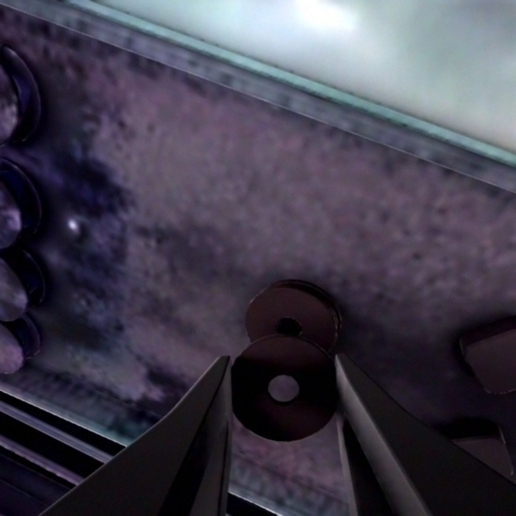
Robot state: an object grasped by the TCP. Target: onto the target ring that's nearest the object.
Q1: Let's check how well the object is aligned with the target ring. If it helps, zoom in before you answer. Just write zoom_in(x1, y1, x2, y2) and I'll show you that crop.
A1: zoom_in(180, 190, 460, 470)
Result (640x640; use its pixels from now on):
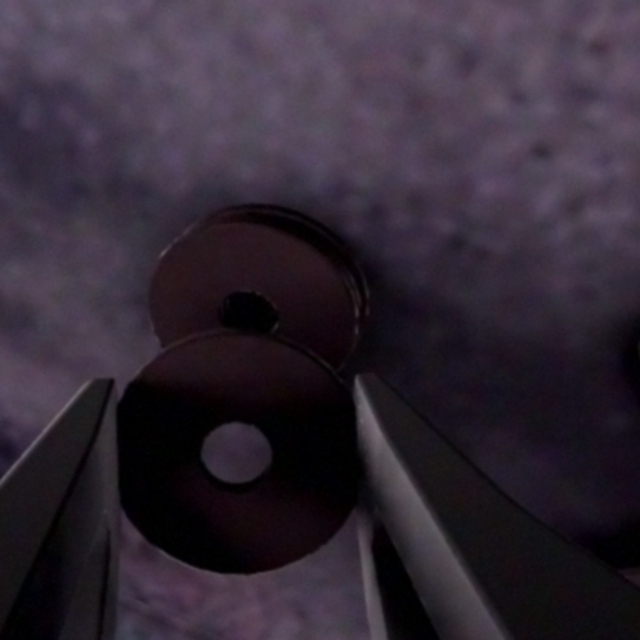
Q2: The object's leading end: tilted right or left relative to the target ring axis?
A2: Left
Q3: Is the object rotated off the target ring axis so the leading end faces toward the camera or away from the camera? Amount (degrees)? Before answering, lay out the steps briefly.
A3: If it were straight, the object would be seen about 44° from end-on
It's seen about 25° from end-on
Its rear end leans 44 - 25 = 19° toward the camera, so its leading end points away from the camera
Answer: Away, 19°
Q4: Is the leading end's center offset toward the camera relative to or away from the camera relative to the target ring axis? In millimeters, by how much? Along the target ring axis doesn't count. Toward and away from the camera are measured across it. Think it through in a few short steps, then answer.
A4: Leading end at x=236, y=449, target ring at x=248, y=317
Gap along the axis ≈ 24.4 mm
Pushed straight on, it lands at x=269, y=326
Its miss has a component of 2.2 px away from the camera
Scale that way ≈ 5.91 px/mm
Offset = 2.2 / 5.91 = 0.4 mm
Answer: Away, 0.4 mm
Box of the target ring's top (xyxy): [146, 224, 356, 402]
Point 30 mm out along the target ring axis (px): x=200, y=473
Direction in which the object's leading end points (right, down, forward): [0.04, -0.14, 0.99]
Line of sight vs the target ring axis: 36°
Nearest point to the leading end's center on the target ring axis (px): x=211, y=438
